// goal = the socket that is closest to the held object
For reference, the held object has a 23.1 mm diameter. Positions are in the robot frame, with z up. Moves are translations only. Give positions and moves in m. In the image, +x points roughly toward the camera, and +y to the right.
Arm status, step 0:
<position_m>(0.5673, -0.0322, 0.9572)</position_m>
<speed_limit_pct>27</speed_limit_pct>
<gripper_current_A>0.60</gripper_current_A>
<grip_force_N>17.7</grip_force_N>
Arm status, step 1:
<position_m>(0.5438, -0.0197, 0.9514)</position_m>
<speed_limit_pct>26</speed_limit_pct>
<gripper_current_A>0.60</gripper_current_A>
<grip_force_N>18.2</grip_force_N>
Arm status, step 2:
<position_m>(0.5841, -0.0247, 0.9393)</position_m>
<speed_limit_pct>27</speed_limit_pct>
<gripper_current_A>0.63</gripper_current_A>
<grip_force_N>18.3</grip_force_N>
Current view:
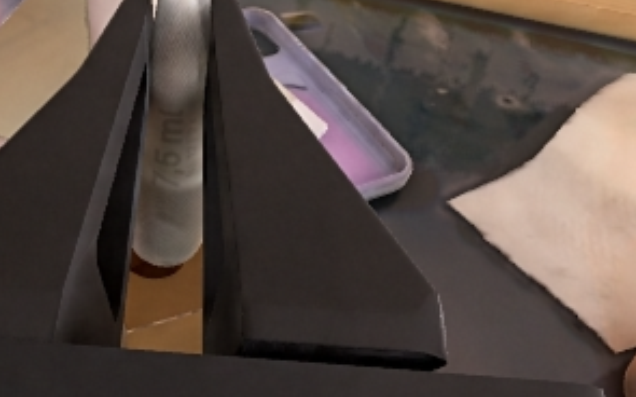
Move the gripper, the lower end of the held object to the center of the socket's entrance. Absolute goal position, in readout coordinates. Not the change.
(0.5685, -0.0278, 0.9109)
